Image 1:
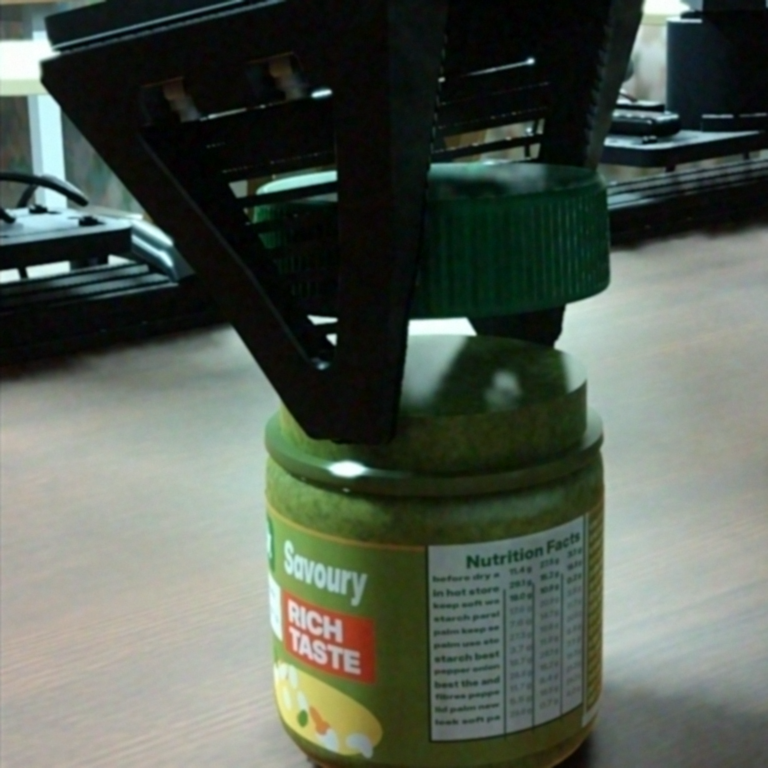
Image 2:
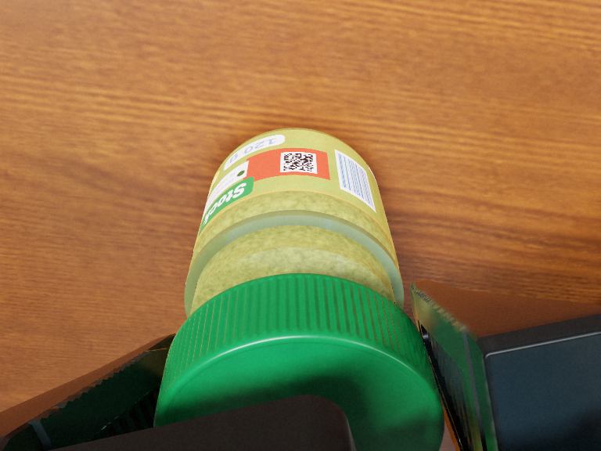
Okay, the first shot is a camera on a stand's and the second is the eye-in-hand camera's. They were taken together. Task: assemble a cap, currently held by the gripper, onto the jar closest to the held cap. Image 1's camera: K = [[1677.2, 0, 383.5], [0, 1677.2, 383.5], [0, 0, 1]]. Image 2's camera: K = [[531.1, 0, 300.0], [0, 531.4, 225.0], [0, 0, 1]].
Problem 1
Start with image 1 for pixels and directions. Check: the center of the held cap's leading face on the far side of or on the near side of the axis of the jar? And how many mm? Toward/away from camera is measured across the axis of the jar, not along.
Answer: 0 mm
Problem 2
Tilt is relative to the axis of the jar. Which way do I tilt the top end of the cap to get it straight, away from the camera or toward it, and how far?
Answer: Toward the camera, 2 degrees
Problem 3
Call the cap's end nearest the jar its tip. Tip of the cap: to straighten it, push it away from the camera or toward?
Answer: Away
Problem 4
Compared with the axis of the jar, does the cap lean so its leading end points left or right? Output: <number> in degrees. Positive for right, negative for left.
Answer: 1
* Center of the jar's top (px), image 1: x=432, y=370
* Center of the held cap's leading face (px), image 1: x=434, y=288
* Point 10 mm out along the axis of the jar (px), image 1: x=432, y=319
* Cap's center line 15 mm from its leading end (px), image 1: x=430, y=208
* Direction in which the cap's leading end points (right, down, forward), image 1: [0.05, 0.97, 0.22]
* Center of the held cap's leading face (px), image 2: x=297, y=378
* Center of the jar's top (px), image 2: x=294, y=333
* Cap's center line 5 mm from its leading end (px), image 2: x=298, y=393
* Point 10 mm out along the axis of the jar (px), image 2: x=294, y=360
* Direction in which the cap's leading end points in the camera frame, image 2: [-0.03, -0.50, 0.86]
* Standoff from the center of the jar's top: 16 mm
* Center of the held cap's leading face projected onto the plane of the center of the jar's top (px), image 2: x=296, y=333
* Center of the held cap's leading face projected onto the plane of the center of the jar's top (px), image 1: x=435, y=369
